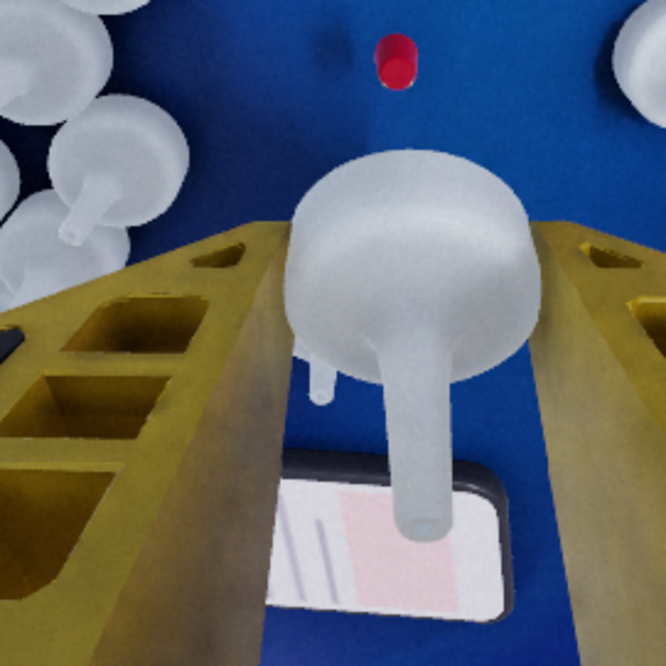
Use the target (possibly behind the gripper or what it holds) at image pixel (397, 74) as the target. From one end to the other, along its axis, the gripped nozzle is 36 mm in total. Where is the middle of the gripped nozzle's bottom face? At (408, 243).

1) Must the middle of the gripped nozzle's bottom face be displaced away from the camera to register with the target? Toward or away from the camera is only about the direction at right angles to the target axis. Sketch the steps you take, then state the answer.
Leading end at (408, 243), target at (397, 74)
Gap along the axis ≈ 39.1 mm
Pushed straight on, it lands at (400, 114)
Its miss has a component of 39.6 px away from the camera
Scale that way ≈ 4.97 px/mm
Offset = 39.6 / 4.97 = 8.0 mm
=> No

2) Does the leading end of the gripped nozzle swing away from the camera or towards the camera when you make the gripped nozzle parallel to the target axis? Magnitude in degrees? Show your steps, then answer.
Leading end at (408, 243)
30 mm back along its center line: (420, 465)
If it were straight, that would be at (421, 433)
The difference has a component of 35.1 px away from the camera
At about 7.45 px/mm, that's 35.1 / 7.45 = 4.7 mm
Its rear end leans asin(4.7 / 30) = 9° that way, so its leading end points towards the camera
=> Away, 9 deg
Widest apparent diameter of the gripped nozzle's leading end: 240 px
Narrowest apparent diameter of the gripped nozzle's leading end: 174 px
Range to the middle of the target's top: 13.1 cm
